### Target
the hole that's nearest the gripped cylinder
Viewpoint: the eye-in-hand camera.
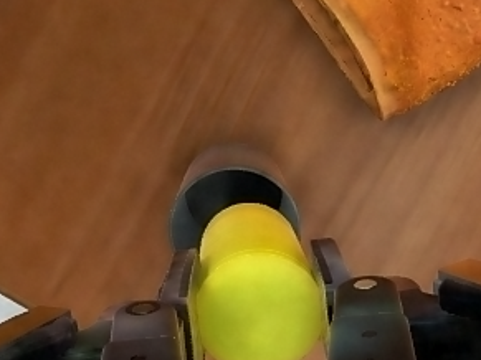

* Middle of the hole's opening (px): (234, 230)
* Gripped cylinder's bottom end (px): (249, 249)
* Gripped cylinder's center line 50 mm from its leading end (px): (257, 302)
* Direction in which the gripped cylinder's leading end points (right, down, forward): [-0.07, 0.07, 1.00]
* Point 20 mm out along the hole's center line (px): (235, 248)
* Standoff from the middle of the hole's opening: 15.4 mm
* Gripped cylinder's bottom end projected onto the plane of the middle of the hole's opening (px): (247, 235)

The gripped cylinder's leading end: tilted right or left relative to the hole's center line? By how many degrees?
Left, 1°

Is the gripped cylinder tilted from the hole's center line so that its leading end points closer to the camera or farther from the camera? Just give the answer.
Farther

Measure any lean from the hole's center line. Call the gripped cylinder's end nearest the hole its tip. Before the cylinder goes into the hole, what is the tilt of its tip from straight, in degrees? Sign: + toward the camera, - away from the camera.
-2°

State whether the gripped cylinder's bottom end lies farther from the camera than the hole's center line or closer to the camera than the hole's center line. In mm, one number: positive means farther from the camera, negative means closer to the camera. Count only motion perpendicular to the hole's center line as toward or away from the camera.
1.9

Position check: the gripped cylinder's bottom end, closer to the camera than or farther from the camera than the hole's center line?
Farther

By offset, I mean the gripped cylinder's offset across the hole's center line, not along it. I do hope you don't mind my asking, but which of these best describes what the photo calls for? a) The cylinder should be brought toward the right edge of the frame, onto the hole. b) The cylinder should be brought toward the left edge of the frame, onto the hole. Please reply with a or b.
b
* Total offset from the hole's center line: 4.6 mm
